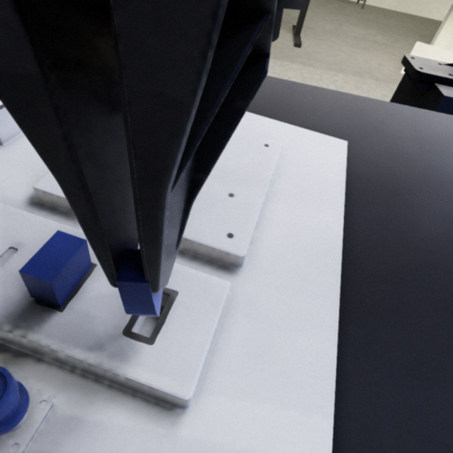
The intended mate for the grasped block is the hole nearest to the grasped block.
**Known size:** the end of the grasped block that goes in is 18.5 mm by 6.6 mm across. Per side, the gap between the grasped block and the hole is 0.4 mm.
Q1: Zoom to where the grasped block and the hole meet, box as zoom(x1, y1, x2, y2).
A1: zoom(60, 190, 250, 380)
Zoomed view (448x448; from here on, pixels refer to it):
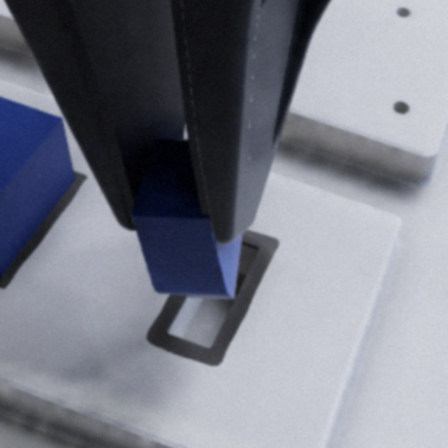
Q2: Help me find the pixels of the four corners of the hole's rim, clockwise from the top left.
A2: (220, 233), (261, 247), (210, 349), (165, 333)
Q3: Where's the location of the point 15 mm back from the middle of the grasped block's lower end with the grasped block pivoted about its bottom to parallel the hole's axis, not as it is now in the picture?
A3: (220, 174)
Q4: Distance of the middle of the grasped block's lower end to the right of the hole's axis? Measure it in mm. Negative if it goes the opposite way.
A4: 0.7
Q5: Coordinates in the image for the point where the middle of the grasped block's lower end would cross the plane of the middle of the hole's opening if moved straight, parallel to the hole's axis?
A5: (219, 285)
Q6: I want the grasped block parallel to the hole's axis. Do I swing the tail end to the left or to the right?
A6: Right
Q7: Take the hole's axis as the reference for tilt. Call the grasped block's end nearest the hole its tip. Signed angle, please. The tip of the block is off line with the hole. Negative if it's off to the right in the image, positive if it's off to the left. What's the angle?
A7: -12°
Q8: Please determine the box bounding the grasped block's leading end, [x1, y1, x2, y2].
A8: [188, 175, 249, 299]
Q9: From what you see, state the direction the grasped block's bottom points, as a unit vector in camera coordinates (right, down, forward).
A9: [0.01, 0.44, 0.90]
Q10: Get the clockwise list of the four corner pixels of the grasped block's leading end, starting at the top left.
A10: (207, 175), (249, 177), (234, 299), (188, 297)
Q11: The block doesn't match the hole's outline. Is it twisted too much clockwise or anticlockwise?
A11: anticlockwise
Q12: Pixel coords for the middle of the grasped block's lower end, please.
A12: (220, 235)
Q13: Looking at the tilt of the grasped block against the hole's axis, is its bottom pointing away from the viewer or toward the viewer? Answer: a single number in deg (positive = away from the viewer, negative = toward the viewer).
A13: 17
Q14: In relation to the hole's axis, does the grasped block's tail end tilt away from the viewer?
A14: No
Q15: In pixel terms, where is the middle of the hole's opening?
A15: (215, 288)
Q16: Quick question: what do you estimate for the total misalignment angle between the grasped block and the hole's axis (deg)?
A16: 20
